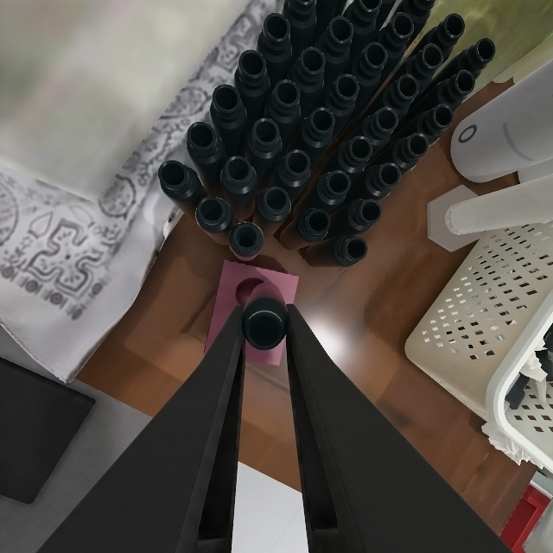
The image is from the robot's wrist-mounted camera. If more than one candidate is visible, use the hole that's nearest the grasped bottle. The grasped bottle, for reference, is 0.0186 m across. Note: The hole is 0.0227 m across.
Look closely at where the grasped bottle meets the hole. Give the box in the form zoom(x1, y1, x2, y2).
zoom(200, 240, 310, 350)
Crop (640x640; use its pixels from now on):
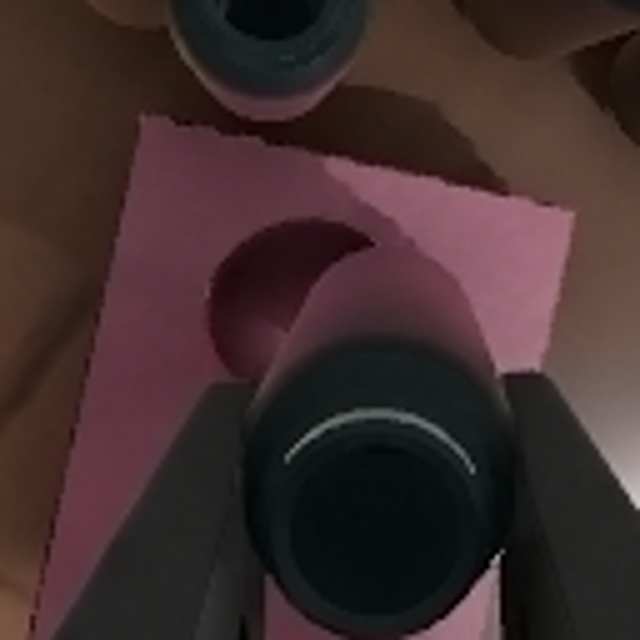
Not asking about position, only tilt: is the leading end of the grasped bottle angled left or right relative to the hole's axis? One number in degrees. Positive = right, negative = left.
6
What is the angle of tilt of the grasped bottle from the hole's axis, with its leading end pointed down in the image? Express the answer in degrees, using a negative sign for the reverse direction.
-2
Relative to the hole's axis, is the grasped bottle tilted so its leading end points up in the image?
Yes
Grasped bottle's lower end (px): (388, 334)
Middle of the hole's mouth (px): (308, 325)
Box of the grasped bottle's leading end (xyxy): [299, 245, 476, 422]
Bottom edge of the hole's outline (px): (309, 431)
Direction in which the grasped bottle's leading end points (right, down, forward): [-0.04, -0.07, 1.00]
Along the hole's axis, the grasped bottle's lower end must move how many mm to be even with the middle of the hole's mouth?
Can't tell exactly when looking along the axis: probably 0 to 12 mm. A look from the side would help.
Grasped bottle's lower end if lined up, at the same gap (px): (309, 329)
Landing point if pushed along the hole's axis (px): (385, 330)
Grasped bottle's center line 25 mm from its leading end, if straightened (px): (416, 374)
